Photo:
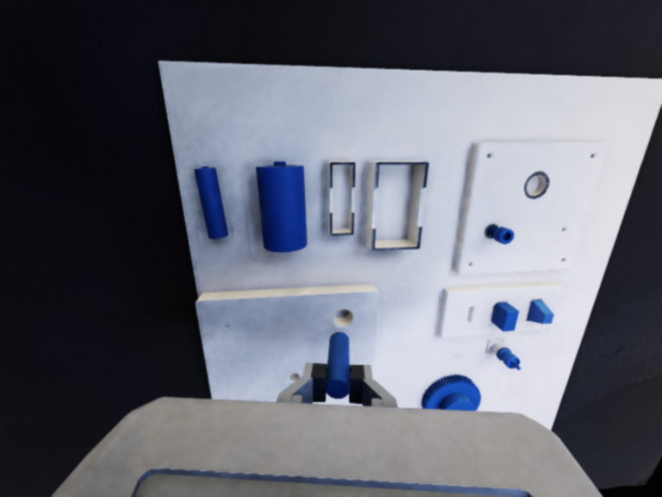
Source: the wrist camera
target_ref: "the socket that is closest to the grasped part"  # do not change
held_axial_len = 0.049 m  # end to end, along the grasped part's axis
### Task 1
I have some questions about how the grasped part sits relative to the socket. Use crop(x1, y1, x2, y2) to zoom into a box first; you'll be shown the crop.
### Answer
crop(270, 280, 400, 410)
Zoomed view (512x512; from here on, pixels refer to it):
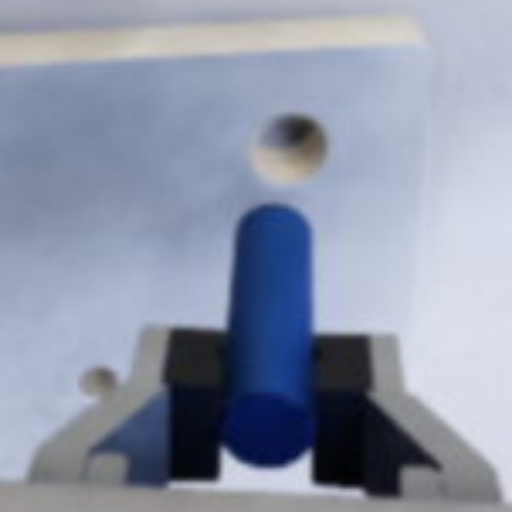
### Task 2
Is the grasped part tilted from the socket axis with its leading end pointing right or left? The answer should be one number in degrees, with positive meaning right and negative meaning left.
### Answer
10
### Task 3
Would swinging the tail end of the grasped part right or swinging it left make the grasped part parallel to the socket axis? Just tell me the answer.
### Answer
Right
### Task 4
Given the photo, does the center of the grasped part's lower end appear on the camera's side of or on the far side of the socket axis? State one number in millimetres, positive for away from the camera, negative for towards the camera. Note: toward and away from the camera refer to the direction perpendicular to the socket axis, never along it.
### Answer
4
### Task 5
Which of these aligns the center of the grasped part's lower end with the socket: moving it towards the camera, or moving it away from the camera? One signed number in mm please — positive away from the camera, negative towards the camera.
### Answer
-4
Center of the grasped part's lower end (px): (273, 235)
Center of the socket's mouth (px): (288, 149)
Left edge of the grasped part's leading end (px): (236, 241)
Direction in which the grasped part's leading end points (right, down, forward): [0.05, -0.33, 0.94]
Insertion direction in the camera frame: [-0.12, -0.32, 0.94]
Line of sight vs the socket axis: 34°
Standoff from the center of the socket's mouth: 22 mm
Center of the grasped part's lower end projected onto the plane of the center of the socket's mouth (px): (259, 174)
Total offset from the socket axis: 8 mm
